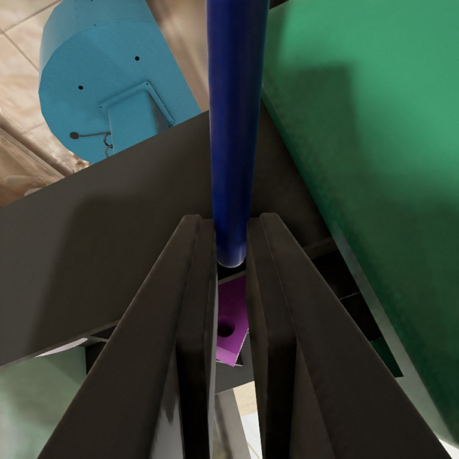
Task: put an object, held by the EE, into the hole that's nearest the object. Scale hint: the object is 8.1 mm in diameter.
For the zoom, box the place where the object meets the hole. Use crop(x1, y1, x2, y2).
crop(90, 150, 350, 410)
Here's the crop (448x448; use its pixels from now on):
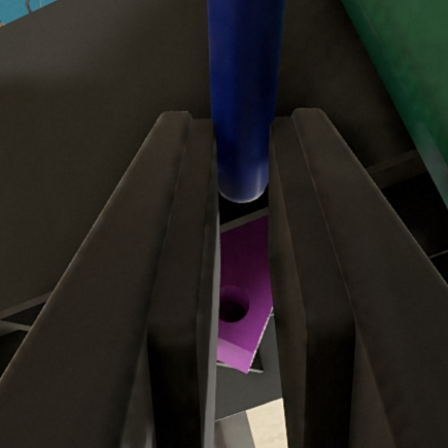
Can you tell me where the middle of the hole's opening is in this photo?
[231, 303]
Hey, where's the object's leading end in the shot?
[240, 186]
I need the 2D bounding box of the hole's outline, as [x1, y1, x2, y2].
[212, 285, 249, 322]
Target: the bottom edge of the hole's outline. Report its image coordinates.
[230, 322]
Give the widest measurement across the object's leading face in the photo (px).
50
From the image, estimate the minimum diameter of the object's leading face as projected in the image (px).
40
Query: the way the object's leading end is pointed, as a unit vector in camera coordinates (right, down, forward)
[-0.02, 0.66, 0.75]
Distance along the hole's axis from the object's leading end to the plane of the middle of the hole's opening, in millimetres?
Hard to tell from nearly end-on: probably 68 to 86 mm. A side view would settle it.
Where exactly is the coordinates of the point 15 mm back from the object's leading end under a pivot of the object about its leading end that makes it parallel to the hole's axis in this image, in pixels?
[245, 134]
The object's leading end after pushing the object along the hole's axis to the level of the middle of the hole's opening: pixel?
[229, 318]
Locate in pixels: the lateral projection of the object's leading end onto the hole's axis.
[244, 162]
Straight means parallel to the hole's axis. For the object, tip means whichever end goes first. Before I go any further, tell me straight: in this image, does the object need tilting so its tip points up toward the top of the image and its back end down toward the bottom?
Yes
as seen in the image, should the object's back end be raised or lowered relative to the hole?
it should be lowered.
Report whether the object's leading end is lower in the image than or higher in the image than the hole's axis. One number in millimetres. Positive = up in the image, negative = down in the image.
-4
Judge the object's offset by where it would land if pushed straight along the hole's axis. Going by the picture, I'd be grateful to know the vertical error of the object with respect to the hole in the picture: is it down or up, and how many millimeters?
Down, 4 mm
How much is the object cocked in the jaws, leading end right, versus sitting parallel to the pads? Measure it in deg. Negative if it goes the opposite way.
-1
